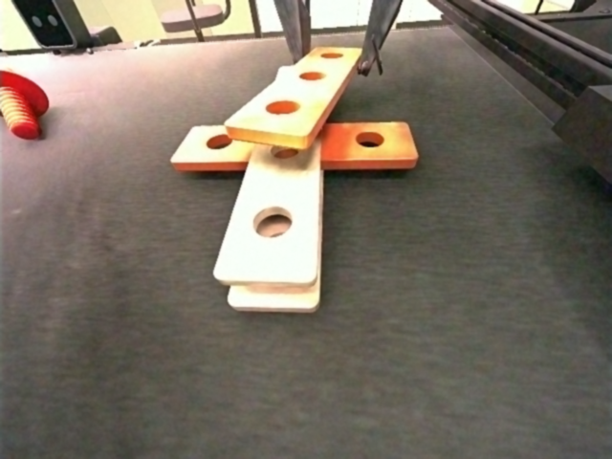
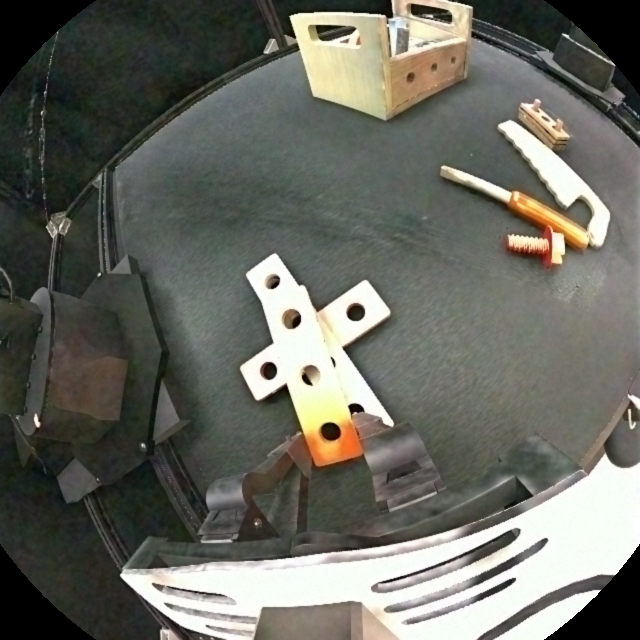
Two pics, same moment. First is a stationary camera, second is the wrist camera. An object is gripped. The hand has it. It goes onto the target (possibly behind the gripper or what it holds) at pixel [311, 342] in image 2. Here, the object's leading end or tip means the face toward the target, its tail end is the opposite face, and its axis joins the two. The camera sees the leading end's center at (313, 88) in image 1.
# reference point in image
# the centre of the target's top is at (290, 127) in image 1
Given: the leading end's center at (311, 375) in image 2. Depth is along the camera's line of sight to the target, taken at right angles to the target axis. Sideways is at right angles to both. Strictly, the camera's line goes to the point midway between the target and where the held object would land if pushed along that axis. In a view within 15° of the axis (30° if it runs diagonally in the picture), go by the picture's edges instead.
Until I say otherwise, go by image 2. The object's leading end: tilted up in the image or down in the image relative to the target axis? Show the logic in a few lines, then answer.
Leading end at (311, 375)
10 mm back along its center line: (307, 376)
If it were straight, that would be at (307, 374)
The difference has a component of 1.1 px down in the image
At about 1.75 px/mm, that's 1.1 / 1.75 = 0.6 mm
Its tail end leans asin(0.6 / 10) = 3° that way, so its leading end points up in the image
Final answer: Up
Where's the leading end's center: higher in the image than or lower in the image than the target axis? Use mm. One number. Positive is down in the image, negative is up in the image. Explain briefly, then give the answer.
Leading end at (311, 375), target at (311, 342)
Gap along the axis ≈ 7.8 mm
Pushed straight on, it lands at (314, 376)
Its miss has a component of 29.3 px down in the image
Scale that way ≈ 1.56 px/mm
Offset = 29.3 / 1.56 = 18.8 mm
Final answer: +18.8
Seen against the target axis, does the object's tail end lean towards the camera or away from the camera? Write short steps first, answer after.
Leading end at (311, 375)
10 mm back along its center line: (307, 376)
If it were straight, that would be at (307, 374)
The difference has a component of 1.0 px towards the camera
At about 1.71 px/mm, that's 1.0 / 1.71 = 0.6 mm
Its tail end leans asin(0.6 / 10) = 3° that way, so its leading end points away from the camera
Final answer: Towards
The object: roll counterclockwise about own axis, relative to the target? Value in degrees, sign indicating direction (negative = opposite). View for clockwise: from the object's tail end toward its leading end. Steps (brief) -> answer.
Across its leading end, its midline runs from (284, 294) to (340, 458)
Matched to the target, that would run from (266, 305) to (362, 449)
So it's rolled about 15° clockwise
Final answer: -15
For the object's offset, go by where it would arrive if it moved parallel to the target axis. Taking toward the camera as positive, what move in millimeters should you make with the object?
-12.4 mm
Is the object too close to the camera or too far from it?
Too close
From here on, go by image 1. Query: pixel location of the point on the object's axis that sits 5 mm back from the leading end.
(313, 75)
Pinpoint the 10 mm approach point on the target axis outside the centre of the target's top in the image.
(287, 104)
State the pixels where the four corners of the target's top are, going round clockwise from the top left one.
(279, 66), (323, 63), (318, 283), (208, 280)
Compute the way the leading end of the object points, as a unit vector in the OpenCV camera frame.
[0.04, 0.65, 0.76]
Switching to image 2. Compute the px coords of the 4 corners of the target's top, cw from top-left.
(244, 274), (275, 251), (396, 425), (356, 451)
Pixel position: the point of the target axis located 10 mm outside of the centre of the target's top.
(307, 339)
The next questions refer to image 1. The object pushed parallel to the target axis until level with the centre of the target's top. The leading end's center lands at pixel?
(314, 104)
